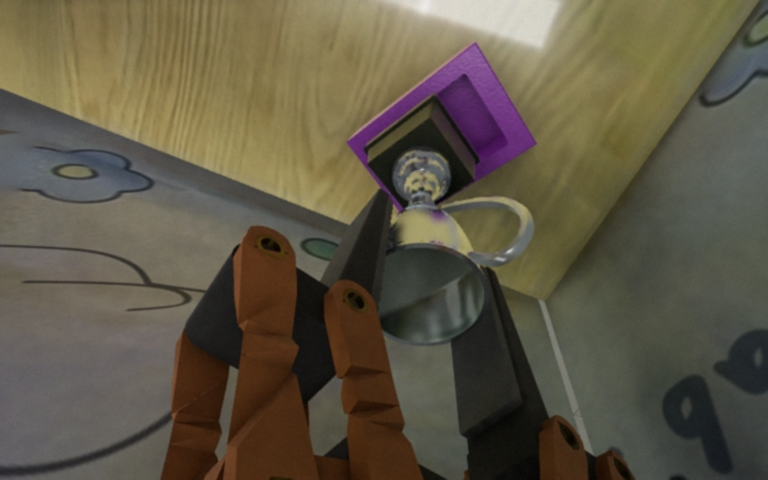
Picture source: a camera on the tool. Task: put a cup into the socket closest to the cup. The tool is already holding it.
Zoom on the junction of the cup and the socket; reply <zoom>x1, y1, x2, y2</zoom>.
<zoom>250, 10, 650, 410</zoom>
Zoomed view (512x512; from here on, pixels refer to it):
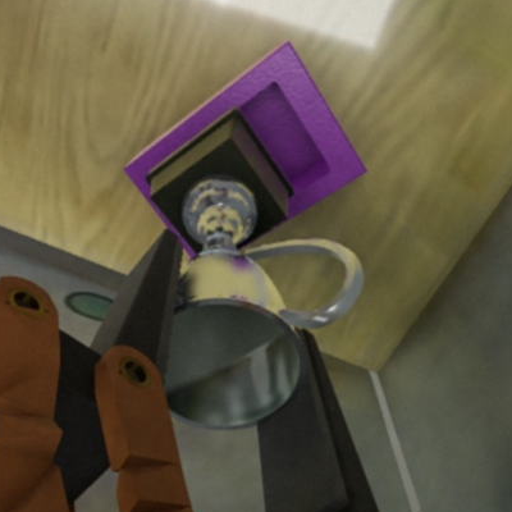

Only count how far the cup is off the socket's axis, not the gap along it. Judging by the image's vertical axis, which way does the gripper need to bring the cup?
Up

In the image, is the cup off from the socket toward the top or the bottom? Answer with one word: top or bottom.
bottom

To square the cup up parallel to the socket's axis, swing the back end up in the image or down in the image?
Up

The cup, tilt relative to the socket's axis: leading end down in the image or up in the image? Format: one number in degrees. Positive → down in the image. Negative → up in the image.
-4

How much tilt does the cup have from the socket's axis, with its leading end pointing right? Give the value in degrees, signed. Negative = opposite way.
-4

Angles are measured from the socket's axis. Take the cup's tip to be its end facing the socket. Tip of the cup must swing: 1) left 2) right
2

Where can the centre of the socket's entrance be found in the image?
x=255, y=160

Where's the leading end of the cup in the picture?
x=219, y=180

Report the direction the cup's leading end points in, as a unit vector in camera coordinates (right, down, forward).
[0.10, -0.52, 0.85]

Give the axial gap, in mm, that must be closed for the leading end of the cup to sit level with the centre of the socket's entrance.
Can't tell exactly from nearly end-on: probably 11 to 39 mm. A look from the side would help.

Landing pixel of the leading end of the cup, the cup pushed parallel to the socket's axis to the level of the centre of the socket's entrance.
x=223, y=166

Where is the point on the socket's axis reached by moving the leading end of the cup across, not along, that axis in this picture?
x=254, y=174
